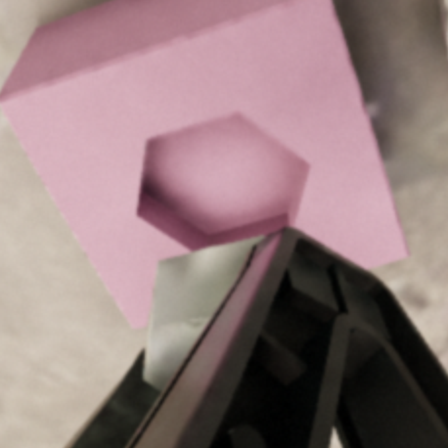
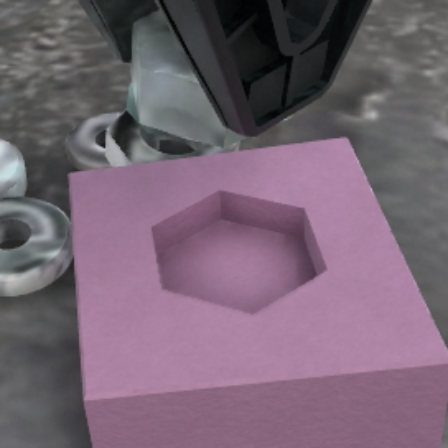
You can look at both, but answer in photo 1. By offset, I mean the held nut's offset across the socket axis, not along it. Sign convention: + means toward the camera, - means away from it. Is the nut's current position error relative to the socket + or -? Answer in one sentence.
The error is +.
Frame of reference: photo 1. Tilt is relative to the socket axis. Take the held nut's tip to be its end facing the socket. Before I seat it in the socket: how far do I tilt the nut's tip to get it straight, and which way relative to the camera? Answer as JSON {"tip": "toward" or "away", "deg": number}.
{"tip": "away", "deg": 7}
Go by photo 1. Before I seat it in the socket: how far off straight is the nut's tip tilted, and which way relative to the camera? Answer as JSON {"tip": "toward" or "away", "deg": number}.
{"tip": "toward", "deg": 7}
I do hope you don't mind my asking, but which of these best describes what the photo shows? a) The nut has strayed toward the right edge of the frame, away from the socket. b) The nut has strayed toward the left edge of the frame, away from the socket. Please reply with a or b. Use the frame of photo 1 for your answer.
a
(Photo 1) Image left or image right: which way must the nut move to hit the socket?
Image left
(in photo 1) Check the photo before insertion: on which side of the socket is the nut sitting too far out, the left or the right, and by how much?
The right, 2 mm
